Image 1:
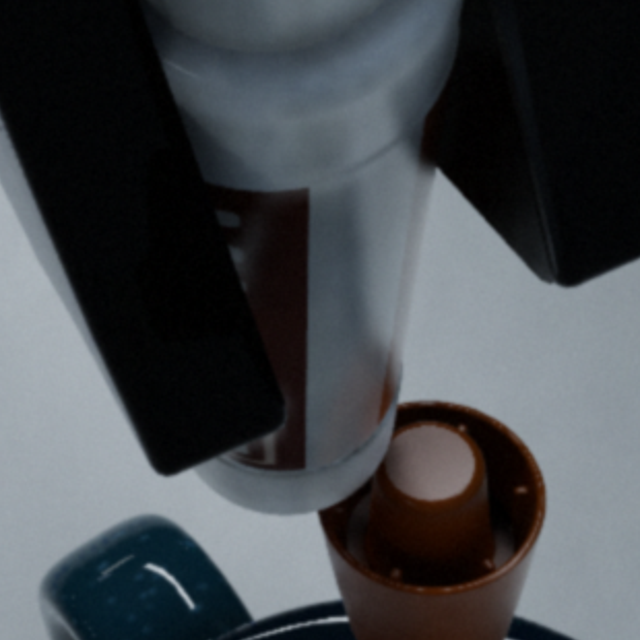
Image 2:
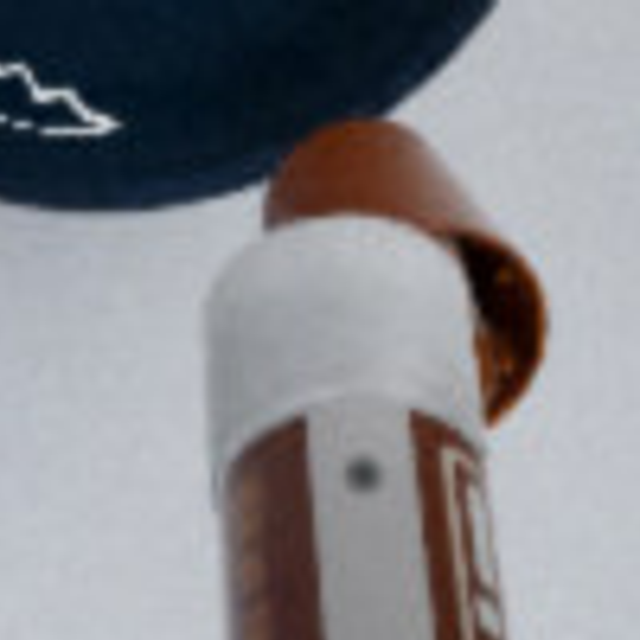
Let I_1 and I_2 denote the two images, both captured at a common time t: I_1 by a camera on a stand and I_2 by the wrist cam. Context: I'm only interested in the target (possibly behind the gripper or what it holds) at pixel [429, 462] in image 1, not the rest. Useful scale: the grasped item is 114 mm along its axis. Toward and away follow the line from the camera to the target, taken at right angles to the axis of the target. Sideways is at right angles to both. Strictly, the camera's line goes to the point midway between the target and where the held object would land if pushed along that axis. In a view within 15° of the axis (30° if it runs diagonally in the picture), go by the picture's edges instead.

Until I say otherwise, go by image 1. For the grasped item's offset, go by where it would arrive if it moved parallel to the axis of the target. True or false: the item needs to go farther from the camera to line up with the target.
False
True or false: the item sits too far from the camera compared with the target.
True
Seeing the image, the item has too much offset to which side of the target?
The left
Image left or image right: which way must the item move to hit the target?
Image right
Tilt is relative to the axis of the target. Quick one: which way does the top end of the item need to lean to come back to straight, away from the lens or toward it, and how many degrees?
Away from the lens, 17°
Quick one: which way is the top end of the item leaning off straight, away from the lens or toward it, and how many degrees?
Toward the lens, 17°
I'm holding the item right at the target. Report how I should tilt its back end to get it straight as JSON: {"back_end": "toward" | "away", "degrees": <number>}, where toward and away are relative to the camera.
{"back_end": "away", "degrees": 17}
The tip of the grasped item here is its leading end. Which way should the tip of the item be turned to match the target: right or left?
Right
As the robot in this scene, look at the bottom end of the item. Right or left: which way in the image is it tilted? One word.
left
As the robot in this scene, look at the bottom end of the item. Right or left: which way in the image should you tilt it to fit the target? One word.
right
